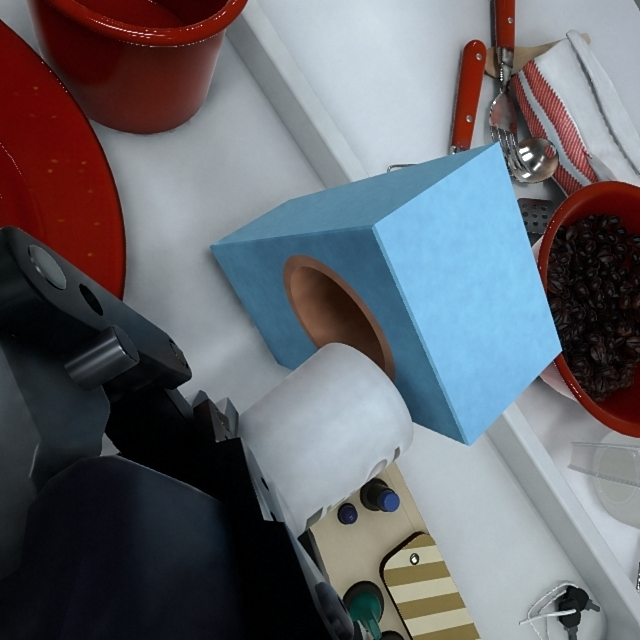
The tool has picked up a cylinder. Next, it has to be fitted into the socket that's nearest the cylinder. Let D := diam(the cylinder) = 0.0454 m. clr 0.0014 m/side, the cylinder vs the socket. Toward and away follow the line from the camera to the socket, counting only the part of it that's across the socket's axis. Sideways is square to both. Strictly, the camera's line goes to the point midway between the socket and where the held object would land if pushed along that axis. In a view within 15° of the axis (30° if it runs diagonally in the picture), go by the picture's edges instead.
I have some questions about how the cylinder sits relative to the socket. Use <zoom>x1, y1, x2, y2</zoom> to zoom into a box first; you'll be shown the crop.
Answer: <zoom>170, 180, 540, 550</zoom>
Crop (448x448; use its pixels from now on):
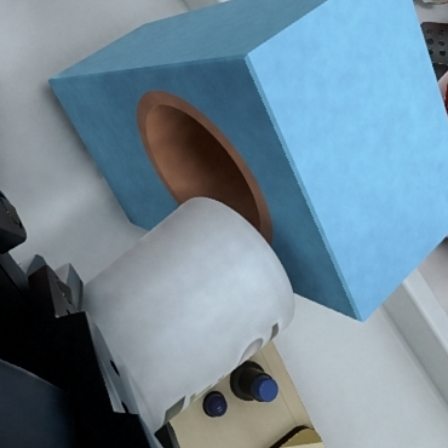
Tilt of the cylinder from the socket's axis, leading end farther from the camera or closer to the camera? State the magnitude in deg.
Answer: farther, 7°
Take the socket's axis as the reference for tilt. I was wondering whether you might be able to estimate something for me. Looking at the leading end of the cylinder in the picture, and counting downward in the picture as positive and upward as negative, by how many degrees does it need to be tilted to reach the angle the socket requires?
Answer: -2°
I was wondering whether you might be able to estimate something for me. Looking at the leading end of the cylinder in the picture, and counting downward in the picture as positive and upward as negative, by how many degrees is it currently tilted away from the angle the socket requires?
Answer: +2°
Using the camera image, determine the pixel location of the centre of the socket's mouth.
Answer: (199, 177)
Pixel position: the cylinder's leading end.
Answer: (233, 264)
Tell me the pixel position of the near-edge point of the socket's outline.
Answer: (224, 147)
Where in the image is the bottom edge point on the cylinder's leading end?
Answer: (282, 329)
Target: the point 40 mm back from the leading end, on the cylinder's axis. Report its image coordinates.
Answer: (124, 351)
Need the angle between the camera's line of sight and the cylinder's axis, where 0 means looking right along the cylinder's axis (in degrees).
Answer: 63°
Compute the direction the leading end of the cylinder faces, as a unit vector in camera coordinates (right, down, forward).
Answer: [0.74, -0.48, 0.48]
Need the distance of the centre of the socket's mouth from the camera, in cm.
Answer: 16.0 cm
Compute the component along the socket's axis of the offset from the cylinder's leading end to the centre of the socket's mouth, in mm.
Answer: 6 mm
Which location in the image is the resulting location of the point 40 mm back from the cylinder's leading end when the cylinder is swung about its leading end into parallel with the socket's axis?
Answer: (125, 357)
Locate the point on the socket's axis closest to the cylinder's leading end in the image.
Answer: (183, 189)
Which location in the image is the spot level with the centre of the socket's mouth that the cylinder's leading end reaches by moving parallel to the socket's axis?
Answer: (248, 251)
